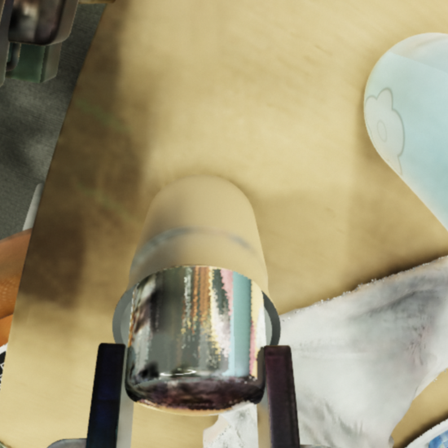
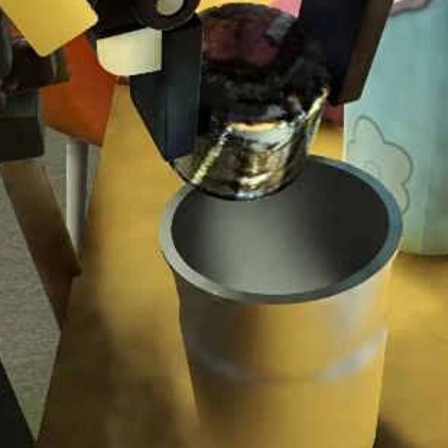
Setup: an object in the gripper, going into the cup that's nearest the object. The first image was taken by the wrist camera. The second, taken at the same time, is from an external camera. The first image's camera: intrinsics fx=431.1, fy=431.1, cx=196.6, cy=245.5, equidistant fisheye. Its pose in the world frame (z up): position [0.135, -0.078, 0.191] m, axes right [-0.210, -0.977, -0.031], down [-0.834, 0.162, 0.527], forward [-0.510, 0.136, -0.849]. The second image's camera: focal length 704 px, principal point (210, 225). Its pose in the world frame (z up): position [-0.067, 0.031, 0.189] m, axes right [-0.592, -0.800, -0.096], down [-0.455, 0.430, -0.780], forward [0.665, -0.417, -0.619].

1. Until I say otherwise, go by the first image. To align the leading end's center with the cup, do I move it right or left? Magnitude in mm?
0 mm
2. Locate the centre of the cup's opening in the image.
(196, 335)
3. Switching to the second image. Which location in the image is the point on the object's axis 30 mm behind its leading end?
(248, 56)
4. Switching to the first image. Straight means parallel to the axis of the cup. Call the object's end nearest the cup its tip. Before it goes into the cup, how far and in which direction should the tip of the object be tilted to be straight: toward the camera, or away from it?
22° away from the camera
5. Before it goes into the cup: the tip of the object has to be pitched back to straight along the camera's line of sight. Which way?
Away from the lens
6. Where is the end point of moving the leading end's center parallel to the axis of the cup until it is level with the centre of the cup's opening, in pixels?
(198, 279)
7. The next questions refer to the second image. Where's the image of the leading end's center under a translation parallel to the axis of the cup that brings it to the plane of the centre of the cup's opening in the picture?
(238, 171)
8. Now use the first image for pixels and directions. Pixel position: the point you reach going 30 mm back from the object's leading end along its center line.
(194, 399)
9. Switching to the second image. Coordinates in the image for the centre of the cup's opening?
(278, 220)
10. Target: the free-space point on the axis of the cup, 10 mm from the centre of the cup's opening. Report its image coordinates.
(276, 186)
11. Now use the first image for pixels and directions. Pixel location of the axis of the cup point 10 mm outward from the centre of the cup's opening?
(195, 356)
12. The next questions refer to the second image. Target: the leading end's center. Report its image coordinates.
(235, 141)
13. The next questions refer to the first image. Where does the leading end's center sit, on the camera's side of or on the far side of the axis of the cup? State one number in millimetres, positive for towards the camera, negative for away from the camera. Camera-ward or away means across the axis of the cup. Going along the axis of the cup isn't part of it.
24
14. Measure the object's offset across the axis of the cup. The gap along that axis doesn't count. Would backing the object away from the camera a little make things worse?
No
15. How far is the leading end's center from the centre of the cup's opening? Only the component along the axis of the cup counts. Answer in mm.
9 mm
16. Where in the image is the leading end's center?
(197, 299)
